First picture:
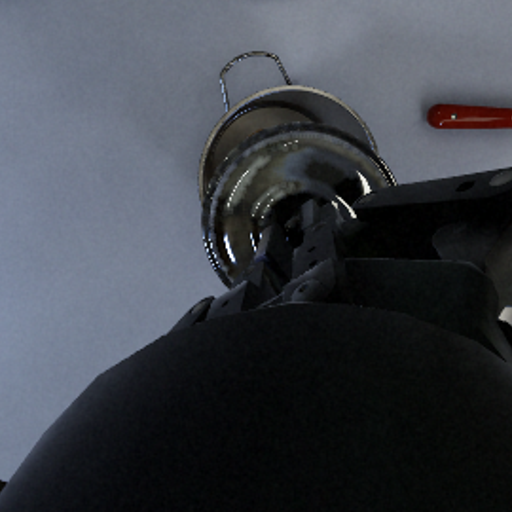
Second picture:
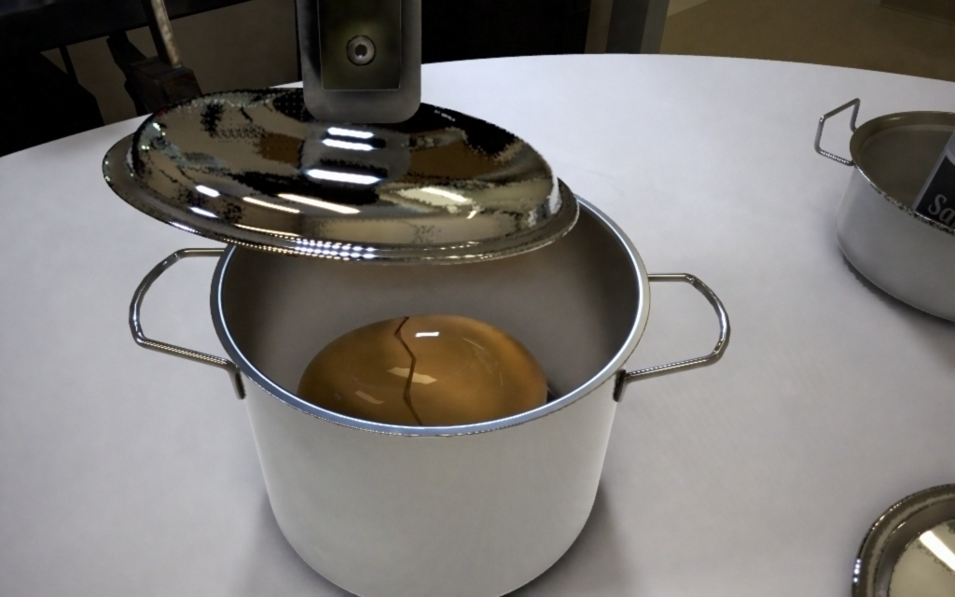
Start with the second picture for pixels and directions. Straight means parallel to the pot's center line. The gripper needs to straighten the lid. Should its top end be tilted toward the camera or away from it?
toward

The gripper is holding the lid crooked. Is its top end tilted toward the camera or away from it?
away

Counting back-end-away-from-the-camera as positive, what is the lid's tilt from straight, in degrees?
14 degrees

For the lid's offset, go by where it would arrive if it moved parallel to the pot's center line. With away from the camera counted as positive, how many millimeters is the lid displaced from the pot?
9 mm

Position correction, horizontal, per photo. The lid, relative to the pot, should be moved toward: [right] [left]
Right

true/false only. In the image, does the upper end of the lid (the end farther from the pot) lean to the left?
false
